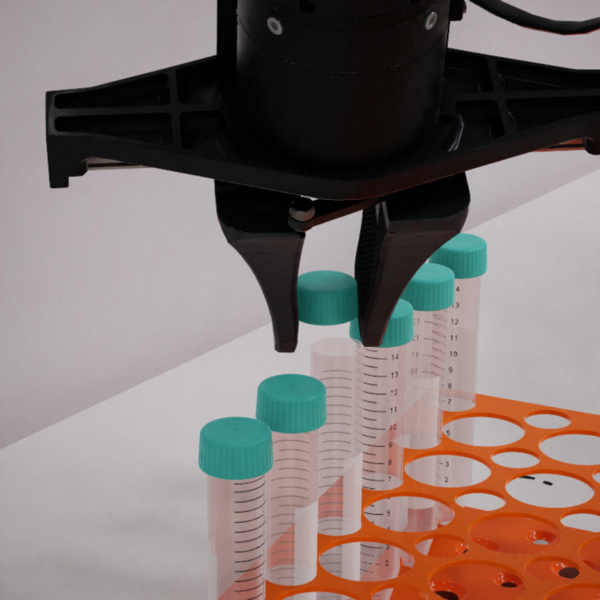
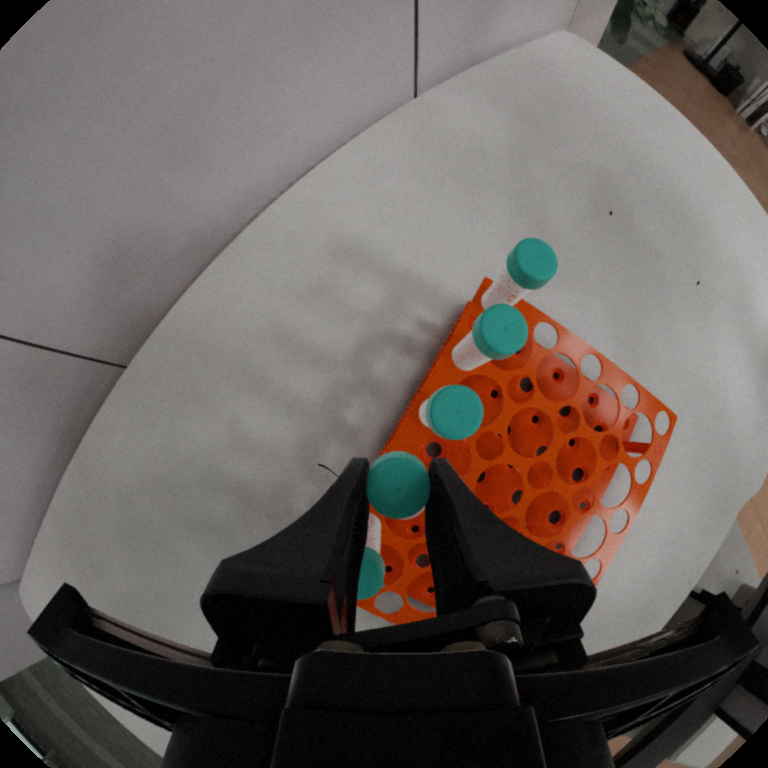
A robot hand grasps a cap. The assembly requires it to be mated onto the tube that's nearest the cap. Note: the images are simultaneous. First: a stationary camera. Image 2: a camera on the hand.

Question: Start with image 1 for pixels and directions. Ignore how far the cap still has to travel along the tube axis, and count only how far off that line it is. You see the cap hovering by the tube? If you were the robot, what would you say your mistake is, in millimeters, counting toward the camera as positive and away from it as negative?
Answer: -7.4 mm

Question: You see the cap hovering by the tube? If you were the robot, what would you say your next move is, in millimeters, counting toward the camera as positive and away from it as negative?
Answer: +7.4 mm

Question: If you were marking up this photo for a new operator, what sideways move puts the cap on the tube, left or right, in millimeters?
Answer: Right, 4.0 mm

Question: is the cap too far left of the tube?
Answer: yes

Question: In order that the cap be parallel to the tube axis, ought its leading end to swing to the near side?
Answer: yes

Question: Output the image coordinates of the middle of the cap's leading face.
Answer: (325, 312)

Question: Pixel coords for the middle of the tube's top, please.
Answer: (337, 346)

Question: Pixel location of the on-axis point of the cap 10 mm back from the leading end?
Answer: (325, 283)

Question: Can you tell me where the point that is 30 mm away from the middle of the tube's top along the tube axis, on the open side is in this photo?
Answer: (338, 255)

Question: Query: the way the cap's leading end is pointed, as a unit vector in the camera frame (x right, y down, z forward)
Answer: [0.00, 0.92, 0.38]

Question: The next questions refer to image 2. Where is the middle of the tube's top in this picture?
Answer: (405, 498)

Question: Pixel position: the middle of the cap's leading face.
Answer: (397, 481)

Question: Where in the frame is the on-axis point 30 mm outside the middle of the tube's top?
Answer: (410, 522)

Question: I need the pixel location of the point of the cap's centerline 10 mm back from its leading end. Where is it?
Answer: (398, 488)

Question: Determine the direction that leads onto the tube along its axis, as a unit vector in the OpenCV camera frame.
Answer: [0.01, 0.09, 1.00]

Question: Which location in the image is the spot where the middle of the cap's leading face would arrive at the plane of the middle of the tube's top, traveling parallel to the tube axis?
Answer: (397, 477)

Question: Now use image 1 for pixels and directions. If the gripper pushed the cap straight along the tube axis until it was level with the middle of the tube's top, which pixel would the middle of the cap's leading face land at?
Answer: (324, 337)

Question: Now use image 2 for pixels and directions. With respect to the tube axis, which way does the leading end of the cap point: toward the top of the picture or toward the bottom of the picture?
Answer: up

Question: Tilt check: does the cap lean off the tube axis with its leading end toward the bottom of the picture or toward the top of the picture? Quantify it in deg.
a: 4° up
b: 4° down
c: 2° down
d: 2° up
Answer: d

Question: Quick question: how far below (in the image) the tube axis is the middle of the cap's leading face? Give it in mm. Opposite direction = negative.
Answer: -7.8

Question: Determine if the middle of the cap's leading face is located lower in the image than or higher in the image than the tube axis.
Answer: higher
